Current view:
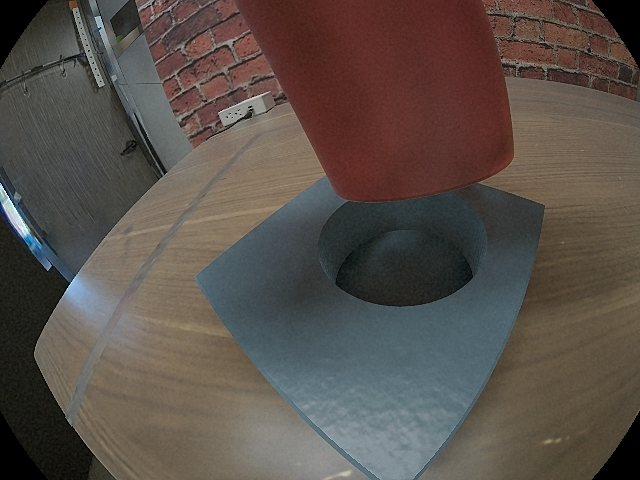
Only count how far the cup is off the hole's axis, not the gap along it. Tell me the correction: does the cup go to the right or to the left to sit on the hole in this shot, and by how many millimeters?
To the left, 8 millimeters
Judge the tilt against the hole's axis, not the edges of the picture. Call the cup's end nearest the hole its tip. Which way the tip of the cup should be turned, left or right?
It should be turned to the left.
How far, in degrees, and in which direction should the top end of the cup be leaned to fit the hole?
10° to the right
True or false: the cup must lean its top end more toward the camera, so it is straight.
True
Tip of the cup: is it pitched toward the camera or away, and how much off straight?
Toward, 14°
